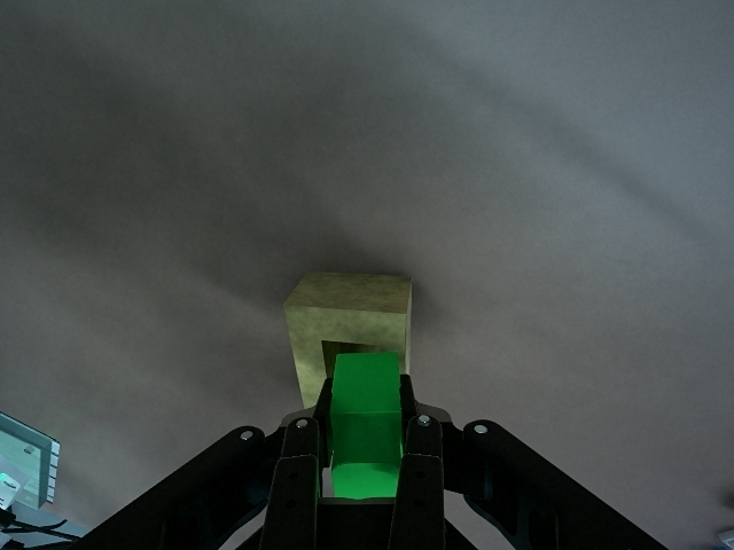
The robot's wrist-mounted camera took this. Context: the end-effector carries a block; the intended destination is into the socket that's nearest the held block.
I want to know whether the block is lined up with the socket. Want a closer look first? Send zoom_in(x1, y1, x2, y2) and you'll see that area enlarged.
zoom_in(230, 290, 470, 530)
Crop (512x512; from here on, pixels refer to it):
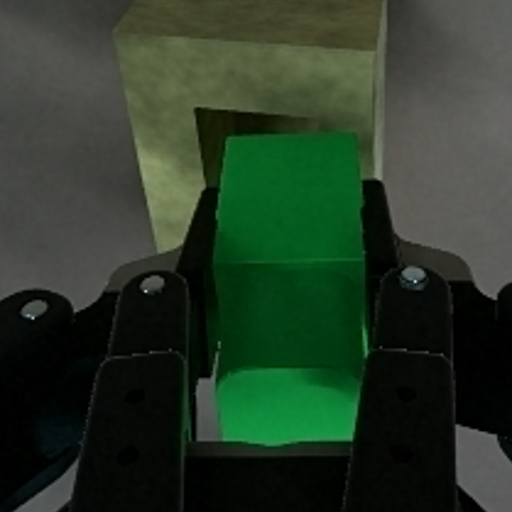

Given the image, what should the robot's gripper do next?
Swing the block's rear end 10° left and 3° to the far side, pivoting on its leading end. Move the block 1.03 cm left and 0.20 cm to the far side. Then push it straight in.
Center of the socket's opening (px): (263, 202)
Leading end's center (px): (297, 224)
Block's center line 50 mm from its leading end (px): (296, 425)
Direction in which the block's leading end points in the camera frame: [0.01, -0.47, 0.88]
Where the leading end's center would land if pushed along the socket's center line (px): (301, 208)
